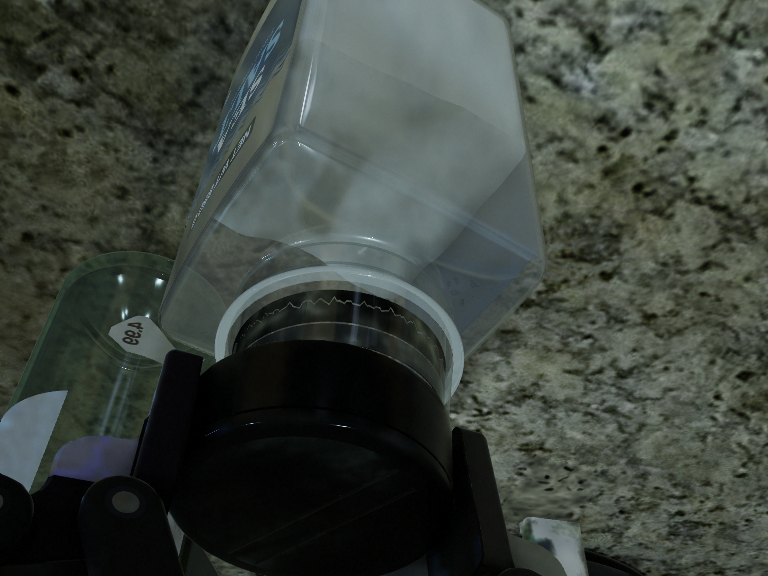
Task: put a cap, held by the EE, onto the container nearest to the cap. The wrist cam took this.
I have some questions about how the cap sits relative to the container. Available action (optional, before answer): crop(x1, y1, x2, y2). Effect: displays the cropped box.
crop(60, 100, 530, 570)
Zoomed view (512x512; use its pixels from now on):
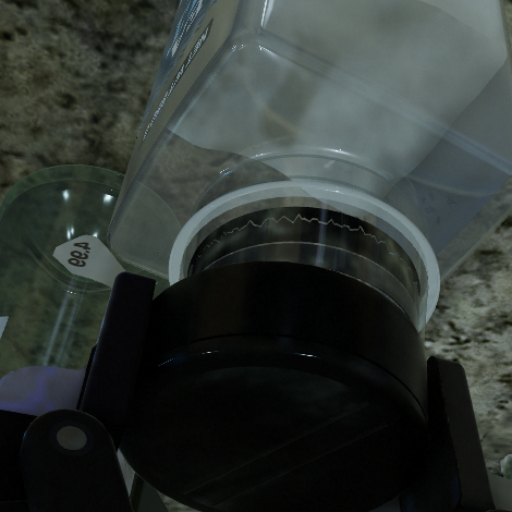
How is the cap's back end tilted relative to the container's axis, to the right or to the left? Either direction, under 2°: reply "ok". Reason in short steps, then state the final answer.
Leading end at (280, 359)
10 mm back along its center line: (275, 404)
If it were straight, that would be at (275, 404)
The difference has a component of 0.3 px to the left
At about 5.56 px/mm, that's 0.3 / 5.56 = 0.1 mm
Its back end leans asin(0.1 / 10) = 1° that way, so its leading end points to the right
Answer: ok
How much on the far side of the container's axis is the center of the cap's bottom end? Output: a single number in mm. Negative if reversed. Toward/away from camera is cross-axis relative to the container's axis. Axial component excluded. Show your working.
Leading end at (280, 359), container at (298, 346)
Gap along the axis ≈ 5.3 mm
Pushed straight on, it lands at (283, 337)
Its miss has a component of 7.3 px nearer to the camera
Scale that way ≈ 3.27 px/mm
Offset = 7.3 / 3.27 = 2.2 mm
Answer: -2.2
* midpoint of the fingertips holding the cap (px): (282, 342)
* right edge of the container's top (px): (423, 358)
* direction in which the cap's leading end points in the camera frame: [0.04, -0.68, 0.73]
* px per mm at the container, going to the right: 5.2
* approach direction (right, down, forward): [0.03, -0.68, 0.73]
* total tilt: 0°
